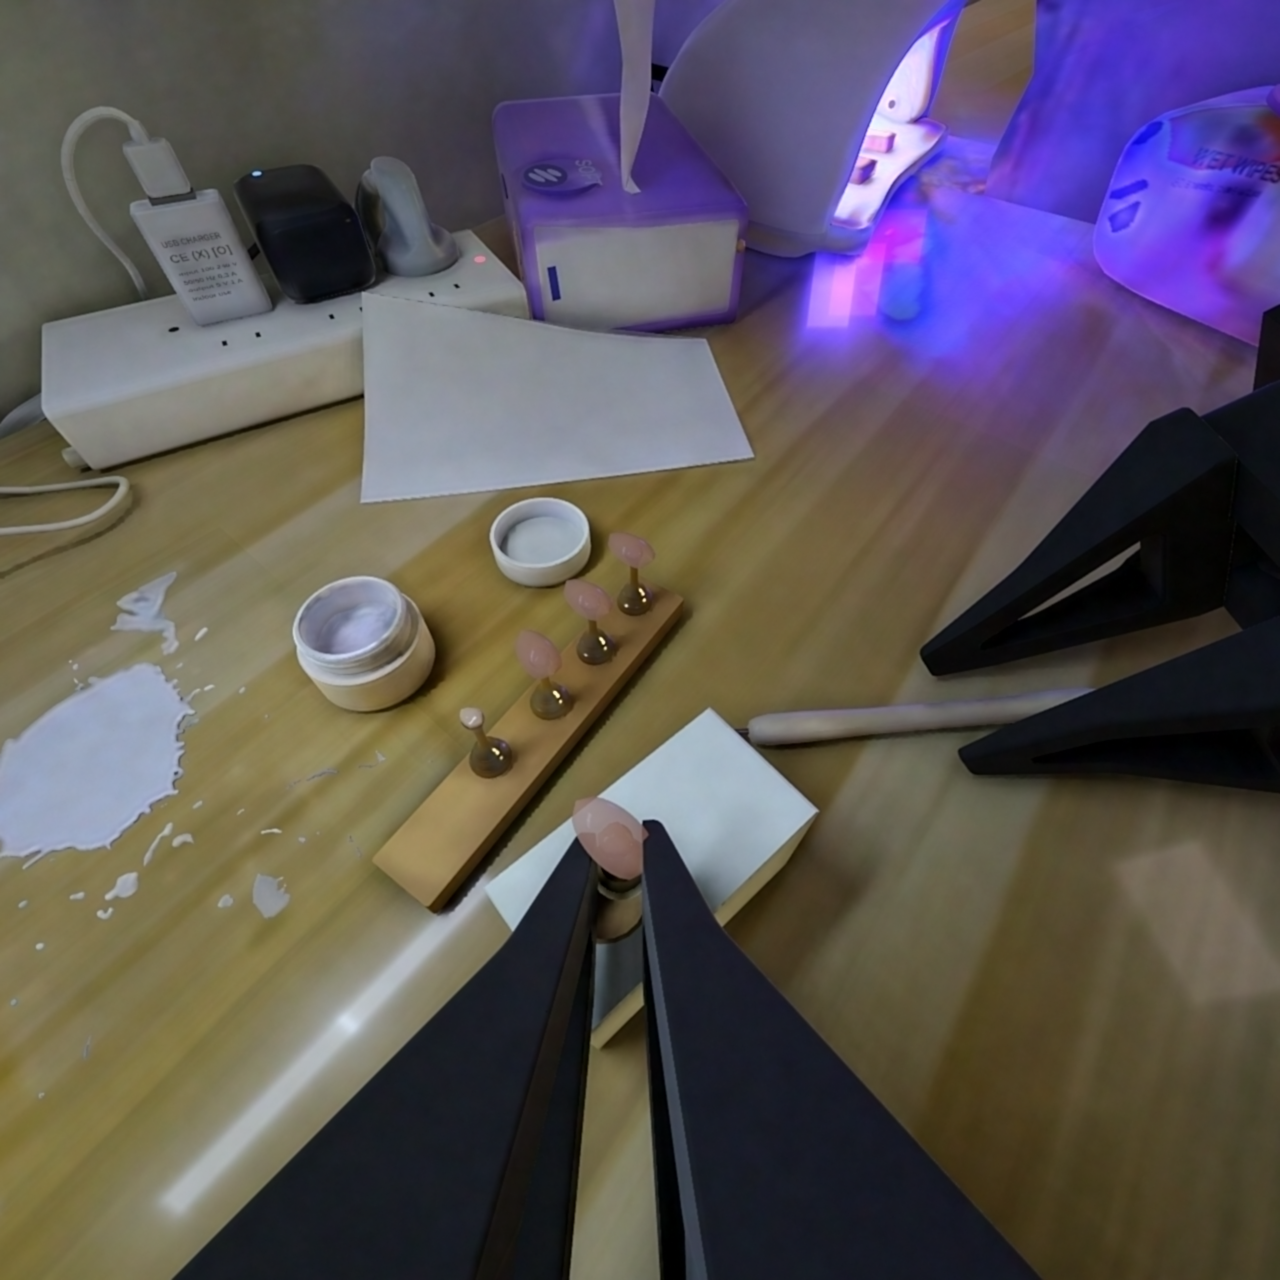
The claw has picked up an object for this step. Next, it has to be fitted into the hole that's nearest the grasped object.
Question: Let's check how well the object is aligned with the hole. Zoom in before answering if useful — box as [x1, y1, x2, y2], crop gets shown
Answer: [540, 780, 750, 990]
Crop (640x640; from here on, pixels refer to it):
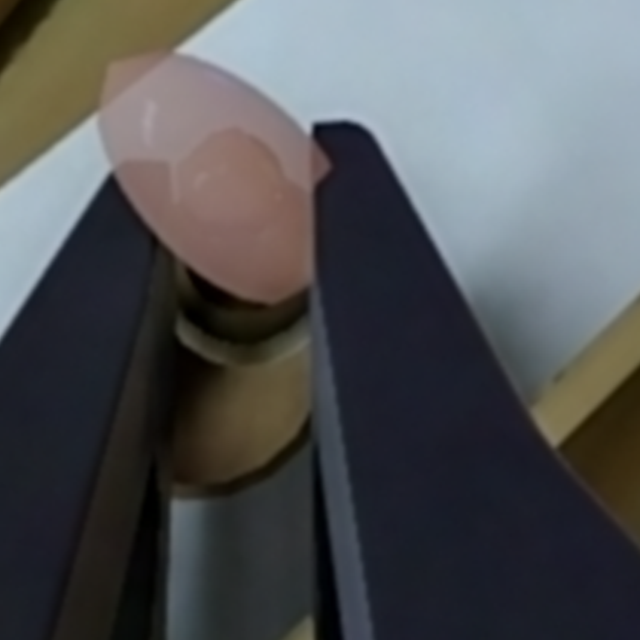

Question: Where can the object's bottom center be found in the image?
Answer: [247, 268]

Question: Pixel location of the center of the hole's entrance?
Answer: [198, 345]

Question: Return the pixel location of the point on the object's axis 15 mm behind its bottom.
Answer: [237, 217]

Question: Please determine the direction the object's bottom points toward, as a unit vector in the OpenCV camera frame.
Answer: [0.01, 0.51, 0.86]

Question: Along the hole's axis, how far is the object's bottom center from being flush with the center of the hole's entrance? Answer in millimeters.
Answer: Can't tell exactly when looking along the axis: roughly 0 to 11 mm. A look from the side would settle it.

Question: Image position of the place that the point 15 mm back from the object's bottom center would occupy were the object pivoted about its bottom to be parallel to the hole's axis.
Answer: [239, 190]

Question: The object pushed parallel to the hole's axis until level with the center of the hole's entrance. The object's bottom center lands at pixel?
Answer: [248, 283]

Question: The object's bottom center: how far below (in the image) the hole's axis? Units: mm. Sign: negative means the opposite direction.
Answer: -3.7

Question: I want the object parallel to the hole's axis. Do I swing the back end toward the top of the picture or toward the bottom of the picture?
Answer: up

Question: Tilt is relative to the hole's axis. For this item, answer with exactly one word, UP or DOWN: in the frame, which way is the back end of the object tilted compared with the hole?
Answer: DOWN
